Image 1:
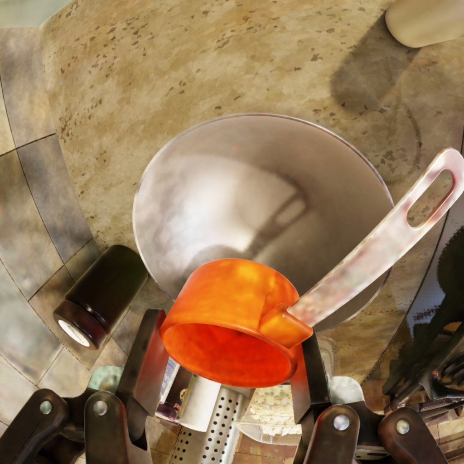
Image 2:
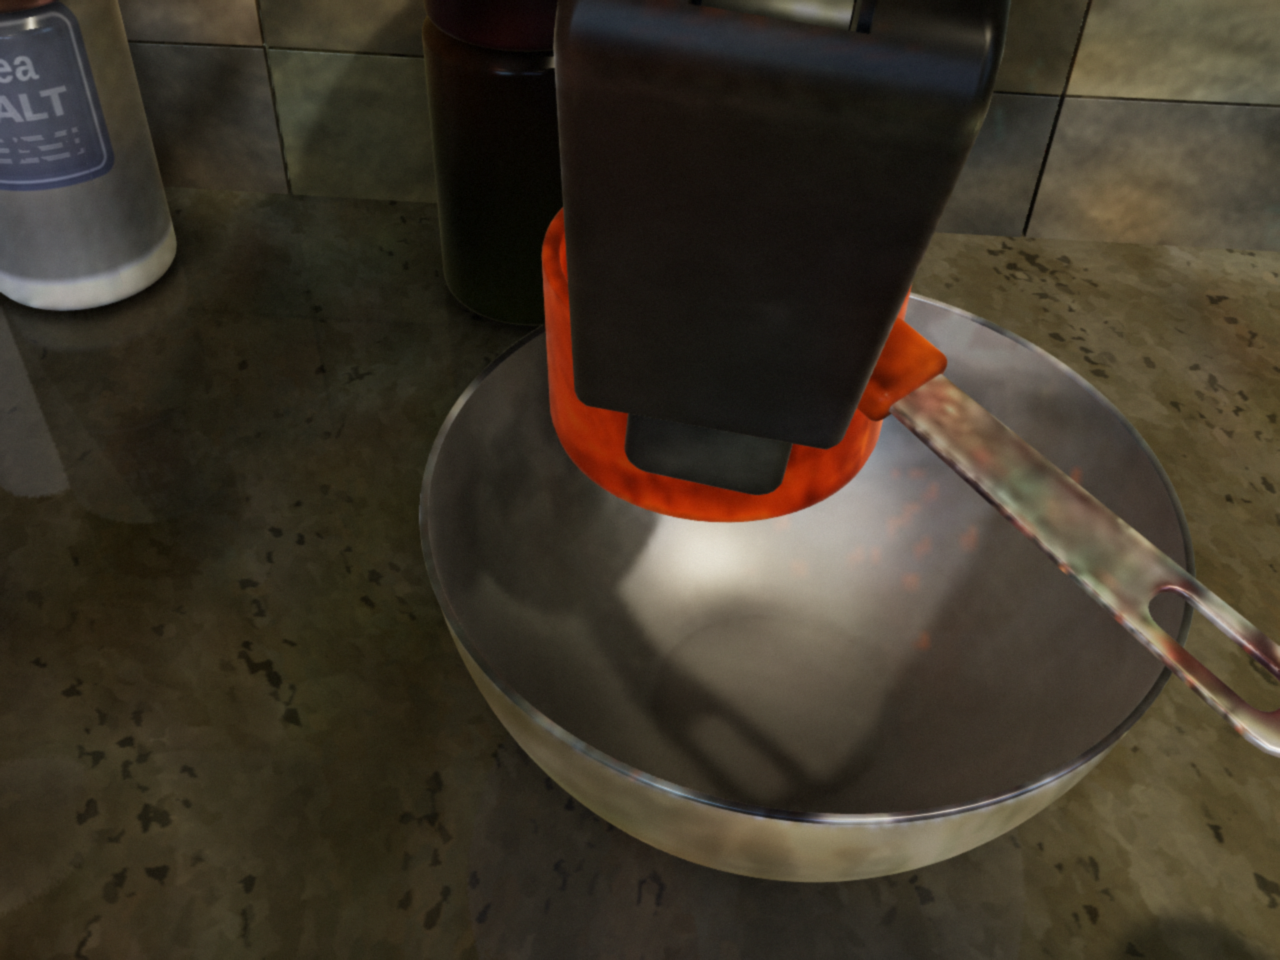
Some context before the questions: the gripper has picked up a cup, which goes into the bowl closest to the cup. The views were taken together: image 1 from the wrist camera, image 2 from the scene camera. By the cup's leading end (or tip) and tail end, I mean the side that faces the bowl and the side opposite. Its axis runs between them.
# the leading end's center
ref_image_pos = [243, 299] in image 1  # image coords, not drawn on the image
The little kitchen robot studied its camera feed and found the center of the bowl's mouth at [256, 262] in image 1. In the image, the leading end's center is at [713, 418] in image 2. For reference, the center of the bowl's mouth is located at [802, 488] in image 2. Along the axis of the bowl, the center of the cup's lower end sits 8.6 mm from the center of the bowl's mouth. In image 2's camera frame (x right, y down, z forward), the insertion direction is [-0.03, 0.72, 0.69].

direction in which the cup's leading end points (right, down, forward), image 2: [-0.02, 0.73, 0.68]
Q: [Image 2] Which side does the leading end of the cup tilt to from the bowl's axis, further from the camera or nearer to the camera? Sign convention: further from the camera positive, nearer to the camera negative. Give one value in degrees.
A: -1
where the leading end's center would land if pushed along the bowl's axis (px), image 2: [710, 458]
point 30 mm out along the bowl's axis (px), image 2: [826, 339]
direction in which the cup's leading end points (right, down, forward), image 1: [0.24, -0.54, 0.80]
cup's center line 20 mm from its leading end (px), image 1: [232, 336]
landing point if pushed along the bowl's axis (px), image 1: [246, 286]
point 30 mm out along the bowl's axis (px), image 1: [242, 317]
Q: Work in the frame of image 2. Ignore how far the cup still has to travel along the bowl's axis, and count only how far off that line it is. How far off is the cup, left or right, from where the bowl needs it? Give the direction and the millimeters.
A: 15.4 mm left
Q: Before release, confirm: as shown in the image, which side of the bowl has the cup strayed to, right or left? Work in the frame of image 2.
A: Left
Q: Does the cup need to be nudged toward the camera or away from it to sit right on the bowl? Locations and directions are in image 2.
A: Toward it
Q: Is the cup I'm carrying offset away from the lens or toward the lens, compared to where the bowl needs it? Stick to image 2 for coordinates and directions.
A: It's offset away from the lens.
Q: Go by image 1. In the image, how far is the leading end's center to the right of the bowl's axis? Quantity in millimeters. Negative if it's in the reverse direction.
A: -1.6
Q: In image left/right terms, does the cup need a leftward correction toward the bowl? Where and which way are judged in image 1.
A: No
